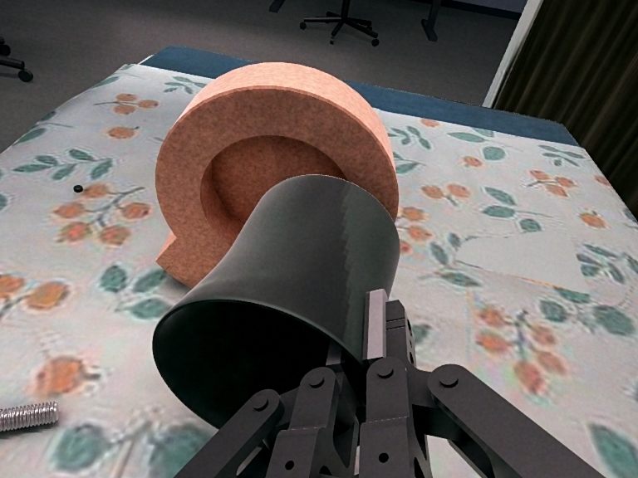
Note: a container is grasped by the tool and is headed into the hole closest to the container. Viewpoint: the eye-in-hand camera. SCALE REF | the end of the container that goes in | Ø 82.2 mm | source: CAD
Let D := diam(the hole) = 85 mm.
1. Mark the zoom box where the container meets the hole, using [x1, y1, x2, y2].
[120, 88, 510, 478]
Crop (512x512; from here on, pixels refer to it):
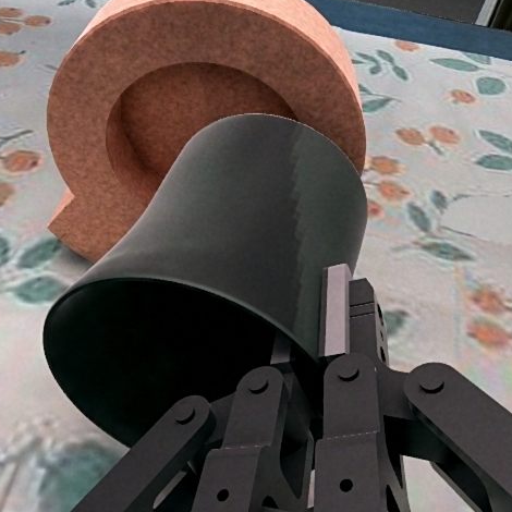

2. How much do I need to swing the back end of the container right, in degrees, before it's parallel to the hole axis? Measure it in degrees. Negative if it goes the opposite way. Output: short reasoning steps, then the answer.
Leading end at (268, 200)
50 mm back along its center line: (233, 283)
If it were straight, that would be at (262, 291)
The difference has a component of 29.9 px left
At about 2.86 px/mm, that's 29.9 / 2.86 = 10.5 mm
Its back end leans asin(10.5 / 50) = 12° that way, so its leading end points right
=> 12

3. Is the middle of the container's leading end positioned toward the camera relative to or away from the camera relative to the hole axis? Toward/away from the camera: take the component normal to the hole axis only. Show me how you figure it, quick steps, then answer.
Leading end at (268, 200), hole at (205, 154)
Gap along the axis ≈ 13.9 mm
Pushed straight in, it lands at (270, 180)
Its miss has a component of 16.1 px away from the camera
Scale that way ≈ 1.88 px/mm
Offset = 16.1 / 1.88 = 8.6 mm
=> away

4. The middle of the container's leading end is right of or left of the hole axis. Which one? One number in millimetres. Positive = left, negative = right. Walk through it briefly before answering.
Leading end at (268, 200), hole at (205, 154)
Gap along the axis ≈ 13.9 mm
Pushed straight in, it lands at (270, 180)
Its miss has a component of 67.2 px right
Scale that way ≈ 2.33 px/mm
Offset = 67.2 / 2.33 = 28.8 mm
=> -28.8
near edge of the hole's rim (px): (214, 63)
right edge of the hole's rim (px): (304, 169)
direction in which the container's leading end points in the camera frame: [0.26, -0.57, 0.78]
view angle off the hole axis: 36 degrees
